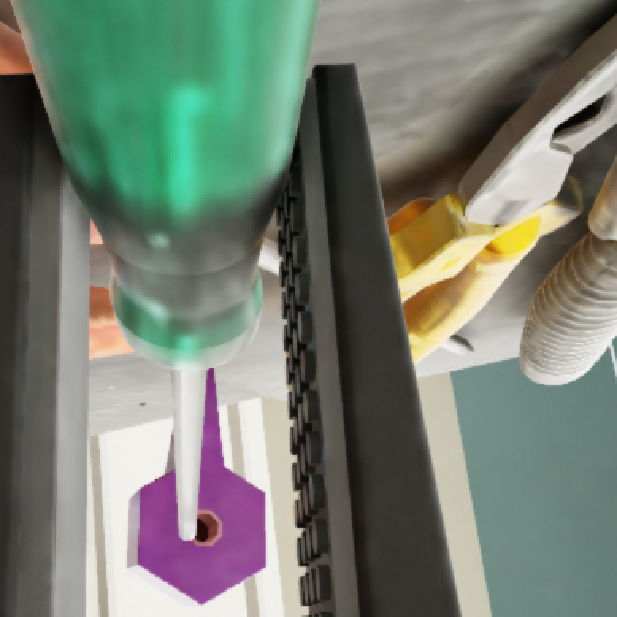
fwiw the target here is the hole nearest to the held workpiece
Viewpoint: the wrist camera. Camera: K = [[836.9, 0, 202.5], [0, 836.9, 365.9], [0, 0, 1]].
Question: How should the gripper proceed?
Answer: Tilt the held workpiece's back end 11° to the right and 9° toward the bottom of the picture, pivoting on its leading end. Move the held workpiece 7.3 mm to the right and 2.9 mm toward the top of the picture. Then push it straight in.
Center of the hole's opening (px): [203, 527]
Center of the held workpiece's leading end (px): [187, 533]
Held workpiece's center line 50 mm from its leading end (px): [183, 483]
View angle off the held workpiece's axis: 14°
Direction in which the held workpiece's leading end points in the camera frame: [0.00, 0.43, 0.90]
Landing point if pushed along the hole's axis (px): [180, 536]
